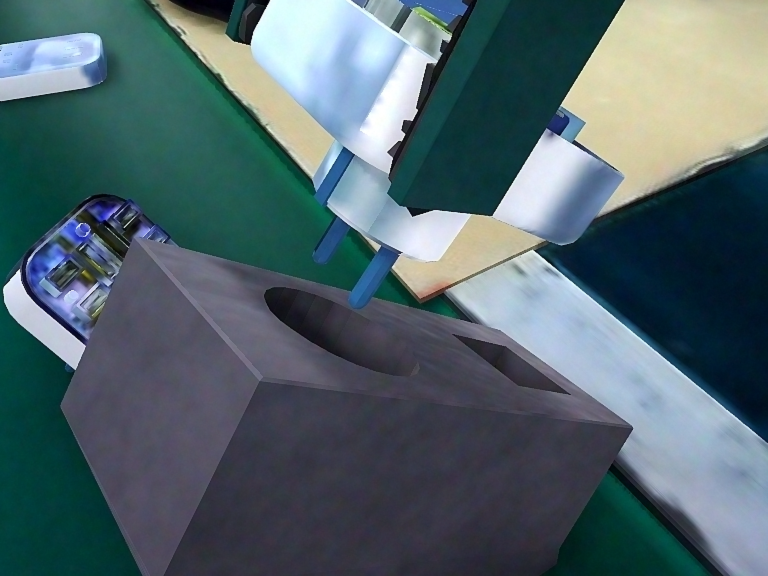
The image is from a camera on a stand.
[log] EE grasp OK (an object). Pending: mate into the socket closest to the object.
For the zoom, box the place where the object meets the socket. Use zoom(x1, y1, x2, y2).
zoom(160, 150, 480, 470)
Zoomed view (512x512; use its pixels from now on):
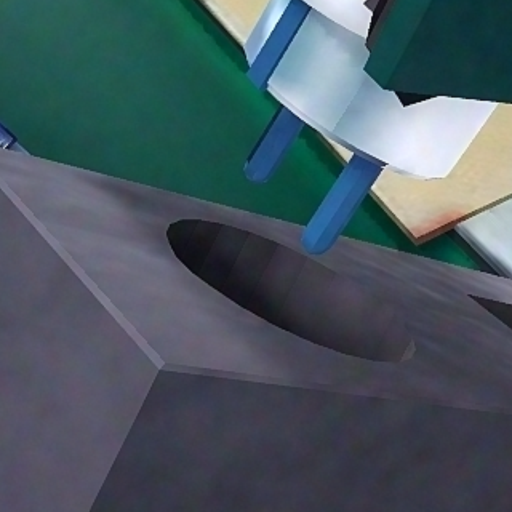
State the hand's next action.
Tilt the object's rear end 6° to the left and 6° away from the viewer, pivoting on its leading end. Shift the object 7 mm to the right and 13 mm toward the viewer. Then slide it straight in.
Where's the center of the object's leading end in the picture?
[279, 214]
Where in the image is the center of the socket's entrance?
[293, 287]
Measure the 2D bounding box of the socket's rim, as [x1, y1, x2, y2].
[166, 219, 415, 362]
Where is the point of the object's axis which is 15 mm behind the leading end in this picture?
[330, 134]
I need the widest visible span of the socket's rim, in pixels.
276 px
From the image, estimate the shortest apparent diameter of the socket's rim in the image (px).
76 px
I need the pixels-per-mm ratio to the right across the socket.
6.9
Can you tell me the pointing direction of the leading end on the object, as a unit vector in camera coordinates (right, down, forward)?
[-0.53, 0.79, 0.31]
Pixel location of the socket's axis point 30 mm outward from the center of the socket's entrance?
[387, 103]
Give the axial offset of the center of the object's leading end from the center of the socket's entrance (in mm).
6 mm
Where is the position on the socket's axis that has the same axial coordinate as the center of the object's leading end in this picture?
[311, 252]
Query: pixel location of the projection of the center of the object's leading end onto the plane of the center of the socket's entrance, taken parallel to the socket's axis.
[263, 247]
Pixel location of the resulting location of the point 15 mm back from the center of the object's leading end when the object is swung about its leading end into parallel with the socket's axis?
[323, 127]
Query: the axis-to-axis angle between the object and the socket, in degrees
9°
